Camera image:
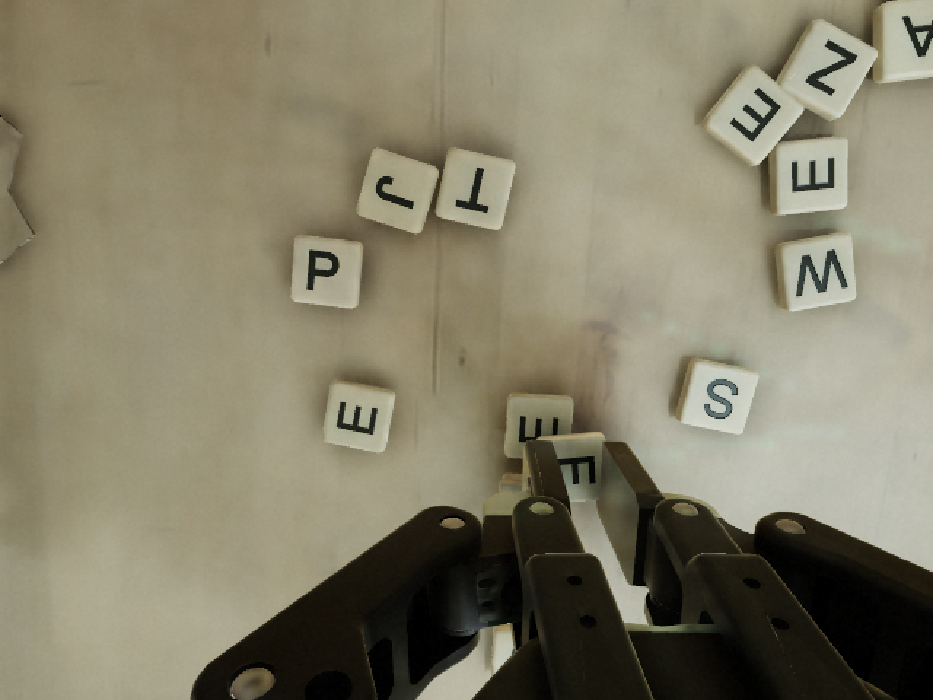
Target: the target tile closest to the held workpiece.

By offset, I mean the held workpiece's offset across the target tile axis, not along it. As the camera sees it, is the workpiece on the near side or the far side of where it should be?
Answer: the far side
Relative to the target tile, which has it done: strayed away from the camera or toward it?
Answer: away
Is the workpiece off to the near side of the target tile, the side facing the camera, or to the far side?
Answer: far
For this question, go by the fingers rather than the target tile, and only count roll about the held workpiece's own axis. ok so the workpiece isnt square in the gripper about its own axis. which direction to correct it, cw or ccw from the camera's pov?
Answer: cw
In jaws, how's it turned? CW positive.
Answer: -7°
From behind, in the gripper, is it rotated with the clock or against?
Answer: against
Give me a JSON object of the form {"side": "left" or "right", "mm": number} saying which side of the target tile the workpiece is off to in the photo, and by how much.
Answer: {"side": "right", "mm": 5}
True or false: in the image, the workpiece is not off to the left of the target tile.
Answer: True
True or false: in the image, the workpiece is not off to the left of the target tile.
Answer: True
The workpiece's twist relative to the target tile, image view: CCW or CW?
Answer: CCW
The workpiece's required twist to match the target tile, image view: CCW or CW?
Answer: CW
